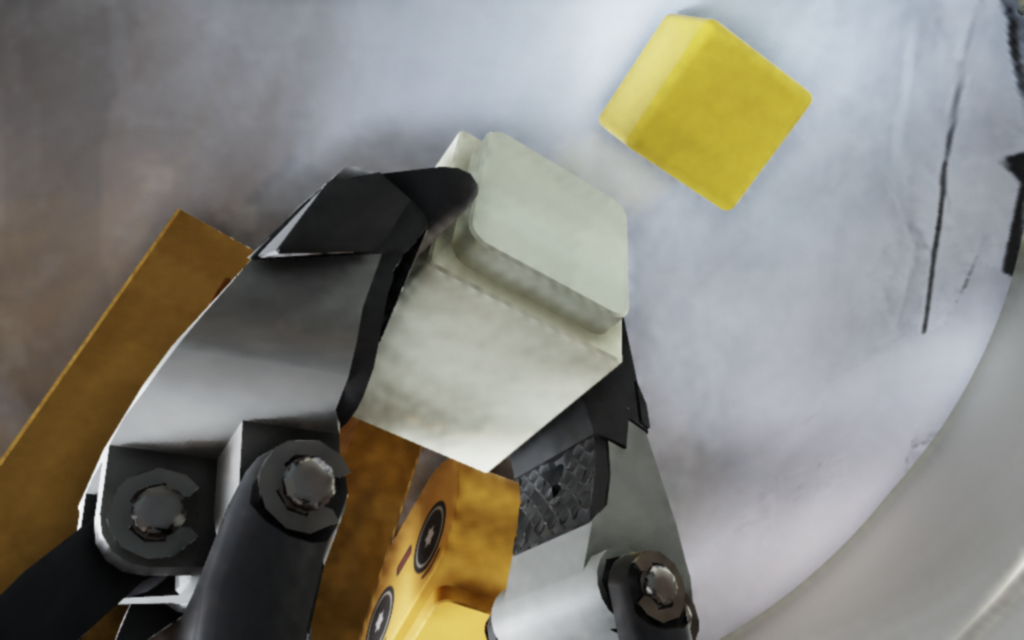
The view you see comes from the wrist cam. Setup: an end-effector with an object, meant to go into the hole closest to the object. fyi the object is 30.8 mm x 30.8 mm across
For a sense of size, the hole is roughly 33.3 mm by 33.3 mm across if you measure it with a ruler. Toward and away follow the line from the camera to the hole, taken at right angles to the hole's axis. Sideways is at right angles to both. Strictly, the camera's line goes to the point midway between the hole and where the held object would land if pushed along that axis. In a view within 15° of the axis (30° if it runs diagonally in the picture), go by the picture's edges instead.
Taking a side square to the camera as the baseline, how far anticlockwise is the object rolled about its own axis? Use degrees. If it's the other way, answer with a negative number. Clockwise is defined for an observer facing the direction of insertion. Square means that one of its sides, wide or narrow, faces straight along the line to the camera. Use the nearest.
22.3
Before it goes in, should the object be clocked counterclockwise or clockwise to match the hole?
clockwise
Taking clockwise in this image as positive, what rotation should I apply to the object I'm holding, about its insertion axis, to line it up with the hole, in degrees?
+2.8°
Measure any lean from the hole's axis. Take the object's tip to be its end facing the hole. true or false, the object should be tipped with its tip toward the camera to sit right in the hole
false
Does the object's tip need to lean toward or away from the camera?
It needs to lean away from the camera.
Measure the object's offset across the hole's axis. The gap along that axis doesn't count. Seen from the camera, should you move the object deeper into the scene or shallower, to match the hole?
Shallower
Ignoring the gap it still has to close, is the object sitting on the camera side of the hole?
No
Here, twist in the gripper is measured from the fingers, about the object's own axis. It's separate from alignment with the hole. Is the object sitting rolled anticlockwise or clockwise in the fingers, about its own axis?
clockwise
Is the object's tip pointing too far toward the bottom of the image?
Yes
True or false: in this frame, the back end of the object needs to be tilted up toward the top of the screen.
False
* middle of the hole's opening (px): [272, 390]
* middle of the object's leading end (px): [423, 368]
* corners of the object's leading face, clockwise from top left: [363, 269], [505, 340], [487, 475], [318, 403]
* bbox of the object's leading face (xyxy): [318, 269, 505, 475]
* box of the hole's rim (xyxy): [134, 276, 382, 513]
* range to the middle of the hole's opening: 14.4 cm
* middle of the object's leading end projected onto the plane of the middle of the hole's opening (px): [378, 405]
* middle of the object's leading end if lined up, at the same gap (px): [309, 347]
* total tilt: 7.9°
